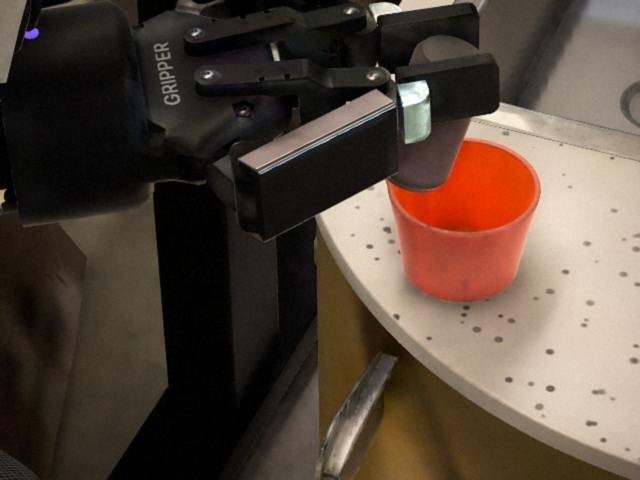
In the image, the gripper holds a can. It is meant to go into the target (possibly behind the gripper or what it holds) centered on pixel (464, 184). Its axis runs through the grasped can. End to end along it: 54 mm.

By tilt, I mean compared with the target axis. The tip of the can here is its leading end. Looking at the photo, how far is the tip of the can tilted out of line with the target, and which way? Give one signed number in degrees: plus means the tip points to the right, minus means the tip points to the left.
-15°

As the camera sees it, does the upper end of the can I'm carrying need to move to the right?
No

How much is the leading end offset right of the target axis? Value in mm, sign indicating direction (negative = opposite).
-20

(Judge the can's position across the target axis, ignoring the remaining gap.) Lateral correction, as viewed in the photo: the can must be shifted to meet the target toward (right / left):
Right

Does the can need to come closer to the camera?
No.

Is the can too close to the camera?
Yes.

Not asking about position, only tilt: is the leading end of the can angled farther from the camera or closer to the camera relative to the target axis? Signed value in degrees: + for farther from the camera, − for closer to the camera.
-4

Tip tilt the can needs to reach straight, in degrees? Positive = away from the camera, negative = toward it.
+4°

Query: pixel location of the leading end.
[410, 172]

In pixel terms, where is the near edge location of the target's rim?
[462, 231]

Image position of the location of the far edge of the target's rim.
[465, 140]

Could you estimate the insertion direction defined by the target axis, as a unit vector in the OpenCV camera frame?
[0.00, 0.75, 0.66]

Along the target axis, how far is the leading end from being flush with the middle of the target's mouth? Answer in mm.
23 mm

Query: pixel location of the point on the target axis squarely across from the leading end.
[466, 137]

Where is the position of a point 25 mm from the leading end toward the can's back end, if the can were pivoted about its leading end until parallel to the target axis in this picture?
[411, 118]

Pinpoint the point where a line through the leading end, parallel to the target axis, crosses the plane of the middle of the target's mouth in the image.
[408, 219]
